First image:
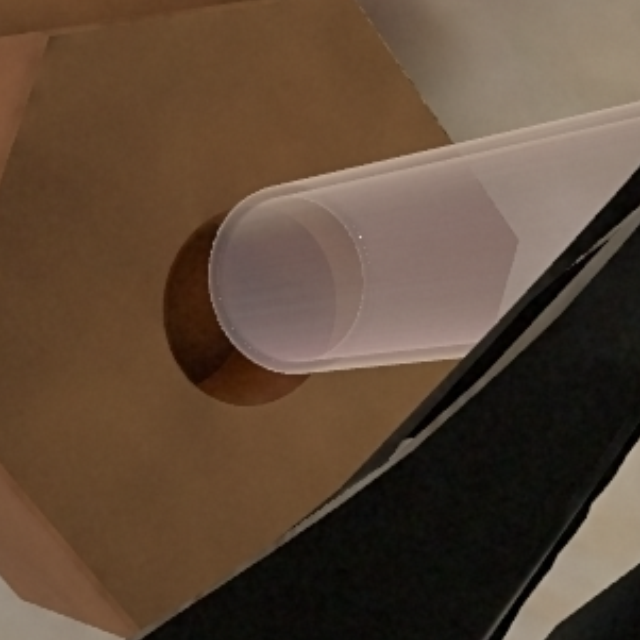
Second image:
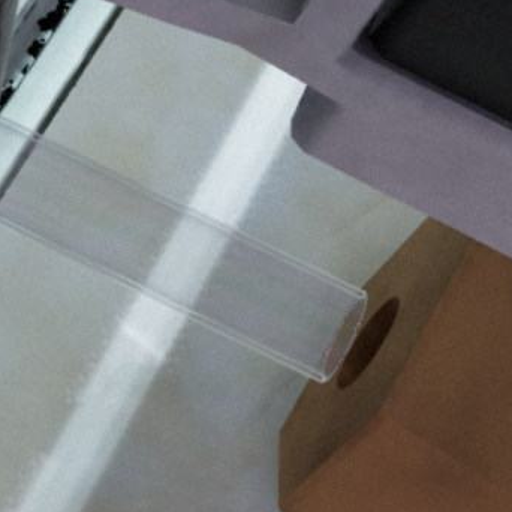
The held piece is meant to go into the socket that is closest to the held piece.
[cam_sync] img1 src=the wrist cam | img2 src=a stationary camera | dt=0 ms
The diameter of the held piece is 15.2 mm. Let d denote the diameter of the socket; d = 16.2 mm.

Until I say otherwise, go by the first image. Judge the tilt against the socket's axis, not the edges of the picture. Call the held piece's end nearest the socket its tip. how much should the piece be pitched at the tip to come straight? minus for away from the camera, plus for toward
+1.8°

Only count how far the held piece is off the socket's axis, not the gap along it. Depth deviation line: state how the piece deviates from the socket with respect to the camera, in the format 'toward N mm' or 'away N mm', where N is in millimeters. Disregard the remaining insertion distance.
away 1.8 mm

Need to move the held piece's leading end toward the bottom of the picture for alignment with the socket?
yes

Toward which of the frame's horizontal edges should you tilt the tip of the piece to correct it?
Toward the top edge

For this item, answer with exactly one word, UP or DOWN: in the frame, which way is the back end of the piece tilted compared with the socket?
UP
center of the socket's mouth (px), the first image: (251, 306)
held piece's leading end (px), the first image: (291, 279)
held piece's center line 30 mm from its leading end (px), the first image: (510, 242)
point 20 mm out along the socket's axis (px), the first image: (390, 318)
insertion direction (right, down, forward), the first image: [-0.57, -0.01, 0.82]
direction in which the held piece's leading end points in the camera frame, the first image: [-0.55, 0.11, 0.83]
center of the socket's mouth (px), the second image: (367, 343)
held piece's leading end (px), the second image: (343, 337)
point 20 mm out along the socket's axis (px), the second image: (254, 270)
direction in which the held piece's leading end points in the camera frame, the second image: [0.90, 0.44, 0.03]
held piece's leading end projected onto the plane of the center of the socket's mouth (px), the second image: (359, 347)
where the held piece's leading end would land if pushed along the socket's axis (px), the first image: (273, 278)

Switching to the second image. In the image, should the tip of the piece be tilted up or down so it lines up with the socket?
down

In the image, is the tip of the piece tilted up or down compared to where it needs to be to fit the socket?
up
